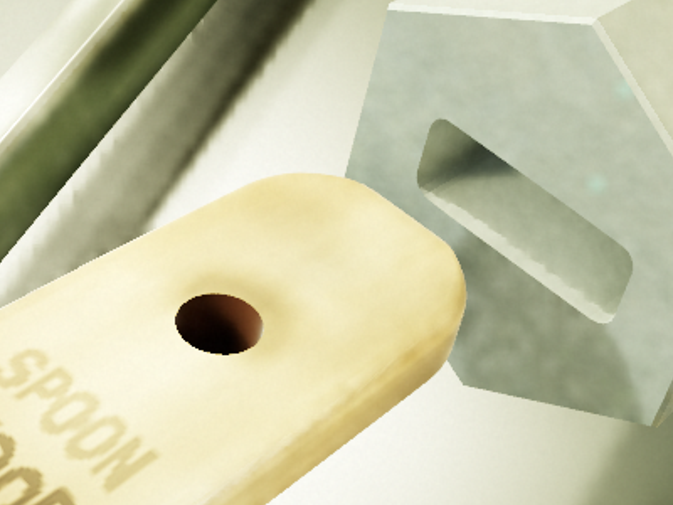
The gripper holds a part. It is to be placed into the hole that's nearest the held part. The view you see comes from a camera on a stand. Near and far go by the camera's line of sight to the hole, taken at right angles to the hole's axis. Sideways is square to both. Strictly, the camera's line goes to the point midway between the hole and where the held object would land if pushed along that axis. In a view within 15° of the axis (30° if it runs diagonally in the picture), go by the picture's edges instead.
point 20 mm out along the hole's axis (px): x=372, y=319
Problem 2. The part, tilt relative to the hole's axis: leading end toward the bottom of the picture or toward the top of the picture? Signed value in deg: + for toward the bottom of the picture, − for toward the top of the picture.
0
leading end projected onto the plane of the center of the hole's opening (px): x=497, y=182
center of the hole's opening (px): x=521, y=221
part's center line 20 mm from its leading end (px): x=229, y=349
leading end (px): x=404, y=239
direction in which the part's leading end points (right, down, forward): [0.48, -0.41, 0.78]
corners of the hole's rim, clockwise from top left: x=434, y=110, x=639, y=257, x=607, y=331, x=412, y=188
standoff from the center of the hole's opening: 13 mm
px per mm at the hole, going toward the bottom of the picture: 11.1
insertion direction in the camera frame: [0.49, -0.40, 0.78]
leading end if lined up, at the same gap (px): x=430, y=281
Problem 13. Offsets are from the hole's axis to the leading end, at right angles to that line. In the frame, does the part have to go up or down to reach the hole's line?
It has to go down in the frame.
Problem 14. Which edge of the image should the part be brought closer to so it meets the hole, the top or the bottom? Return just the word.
bottom
